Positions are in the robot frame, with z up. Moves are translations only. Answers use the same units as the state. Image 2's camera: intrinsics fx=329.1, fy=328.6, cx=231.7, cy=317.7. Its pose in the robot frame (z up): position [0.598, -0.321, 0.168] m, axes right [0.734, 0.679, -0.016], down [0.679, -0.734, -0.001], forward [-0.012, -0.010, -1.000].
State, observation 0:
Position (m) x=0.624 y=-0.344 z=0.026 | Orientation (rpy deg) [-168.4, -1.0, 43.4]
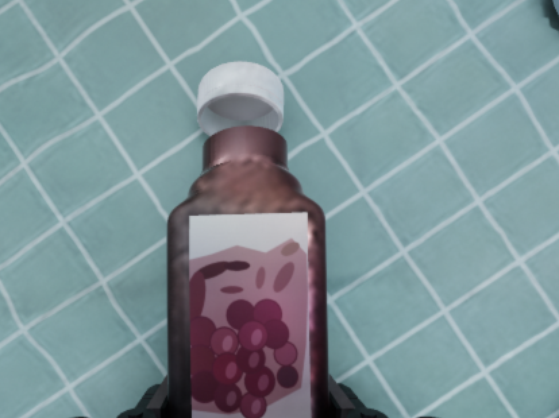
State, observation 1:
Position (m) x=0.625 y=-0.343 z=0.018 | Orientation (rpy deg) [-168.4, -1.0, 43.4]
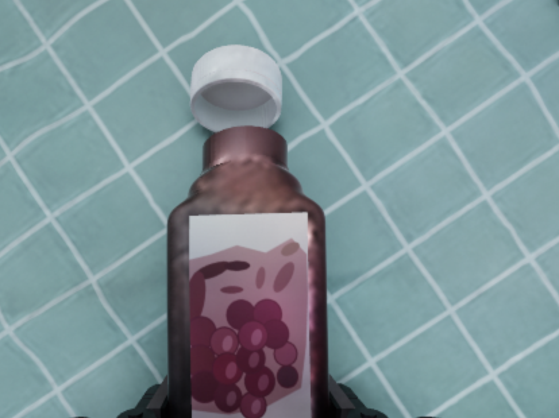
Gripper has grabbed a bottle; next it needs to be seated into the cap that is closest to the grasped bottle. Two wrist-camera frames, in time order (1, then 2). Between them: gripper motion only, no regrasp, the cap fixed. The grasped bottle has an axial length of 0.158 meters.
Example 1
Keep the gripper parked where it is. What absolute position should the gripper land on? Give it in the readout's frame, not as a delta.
x=0.625 y=-0.343 z=0.018
